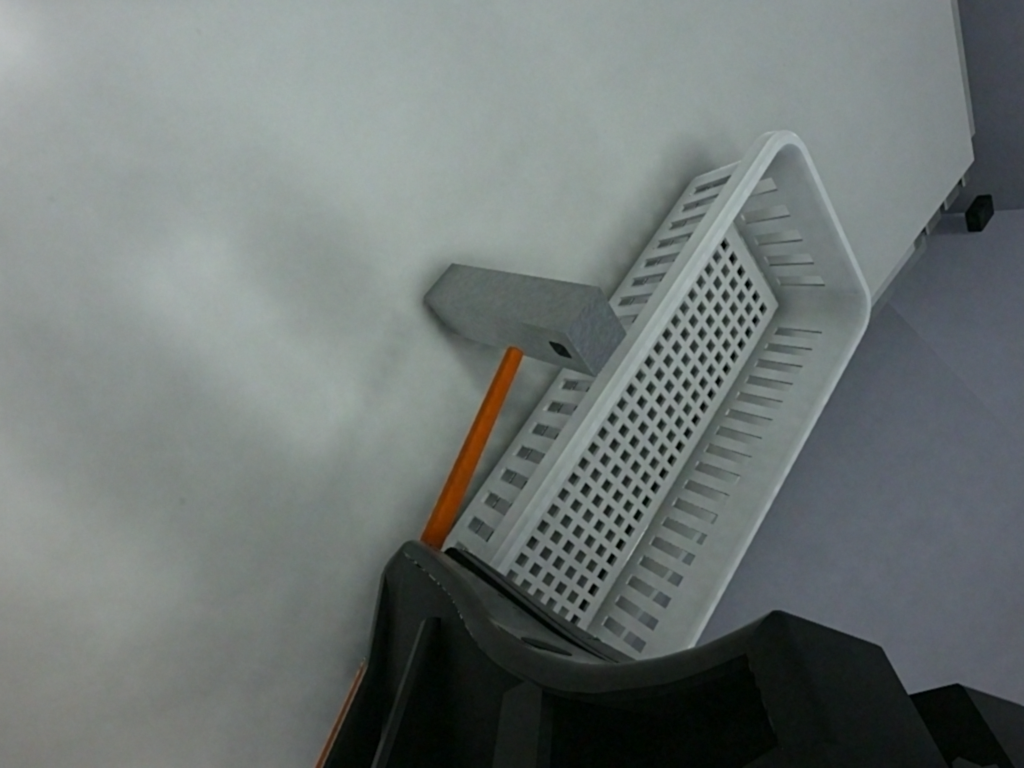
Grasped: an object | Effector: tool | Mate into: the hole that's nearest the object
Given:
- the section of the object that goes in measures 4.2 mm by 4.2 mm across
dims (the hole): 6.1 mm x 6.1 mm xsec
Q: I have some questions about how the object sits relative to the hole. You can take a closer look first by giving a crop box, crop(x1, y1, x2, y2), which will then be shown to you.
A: crop(410, 320, 600, 510)
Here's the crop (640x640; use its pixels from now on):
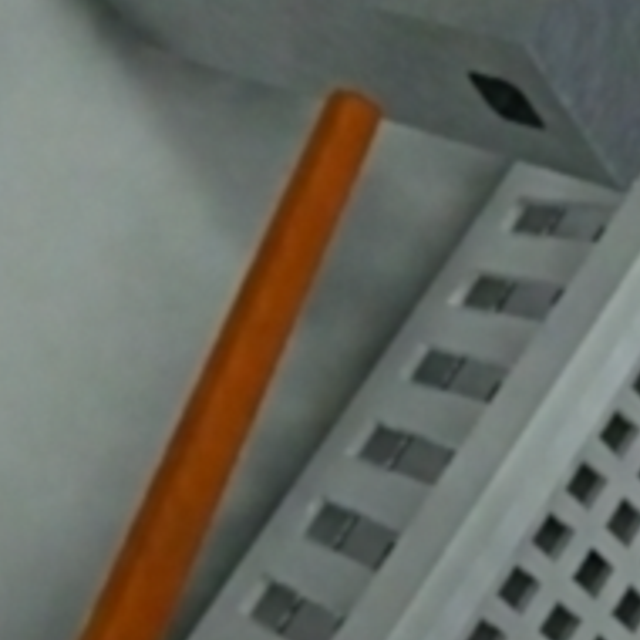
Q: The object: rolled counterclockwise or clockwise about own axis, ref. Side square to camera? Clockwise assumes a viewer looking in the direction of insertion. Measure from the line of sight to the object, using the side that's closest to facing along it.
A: Clockwise
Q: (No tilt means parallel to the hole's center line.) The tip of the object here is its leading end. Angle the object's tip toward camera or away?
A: away
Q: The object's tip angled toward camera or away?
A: toward
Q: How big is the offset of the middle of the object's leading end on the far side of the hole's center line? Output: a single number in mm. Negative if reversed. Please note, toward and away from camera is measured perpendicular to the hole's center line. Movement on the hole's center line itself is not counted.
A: 3.3
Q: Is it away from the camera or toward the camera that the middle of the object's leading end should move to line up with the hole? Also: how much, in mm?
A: Toward, 3.3 mm
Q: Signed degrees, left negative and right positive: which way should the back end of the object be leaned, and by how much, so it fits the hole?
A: -13.7°
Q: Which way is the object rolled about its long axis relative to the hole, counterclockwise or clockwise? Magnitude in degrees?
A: Can't tell exactly from this view: probably between 2.0° counterclockwise and 32.0° counterclockwise. A closer look or another angle would help.
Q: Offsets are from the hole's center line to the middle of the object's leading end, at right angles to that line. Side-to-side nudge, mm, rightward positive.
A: 9.3 mm
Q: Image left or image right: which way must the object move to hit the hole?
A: Image right
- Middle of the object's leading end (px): (358,98)
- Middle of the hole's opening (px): (506,100)
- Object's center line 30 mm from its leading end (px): (202,451)
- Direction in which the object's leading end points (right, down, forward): [0.40, -0.91, 0.13]
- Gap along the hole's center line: 6.1 mm
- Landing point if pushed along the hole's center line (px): (403,40)
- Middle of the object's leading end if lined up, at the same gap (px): (461,160)
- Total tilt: 15.6°
